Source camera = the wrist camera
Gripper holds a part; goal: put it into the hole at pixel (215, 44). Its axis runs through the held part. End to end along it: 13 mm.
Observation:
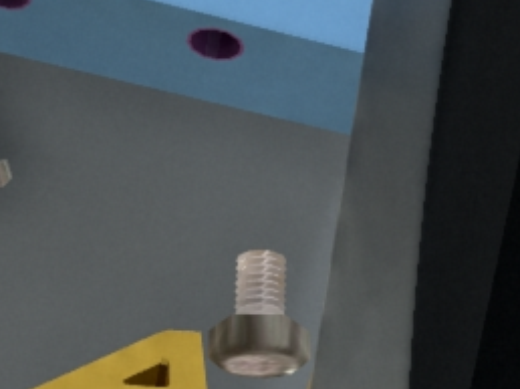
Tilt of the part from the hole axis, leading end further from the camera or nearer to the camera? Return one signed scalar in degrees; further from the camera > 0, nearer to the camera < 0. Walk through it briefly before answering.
Leading end at [261, 260]
10 mm back along its center line: [259, 339]
If it were straight, that would be at [249, 340]
The difference has a component of 2.1 px nearer to the camera
At about 2.58 px/mm, that's 2.1 / 2.58 = 0.8 mm
Its tail end leans asin(0.8 / 10) = 5° that way, so its leading end points further from the camera
Answer: +5

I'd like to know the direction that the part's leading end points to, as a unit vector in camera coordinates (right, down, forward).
[0.03, -0.89, 0.46]

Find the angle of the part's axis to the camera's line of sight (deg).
65 degrees

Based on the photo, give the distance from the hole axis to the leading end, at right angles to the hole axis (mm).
10.2 mm
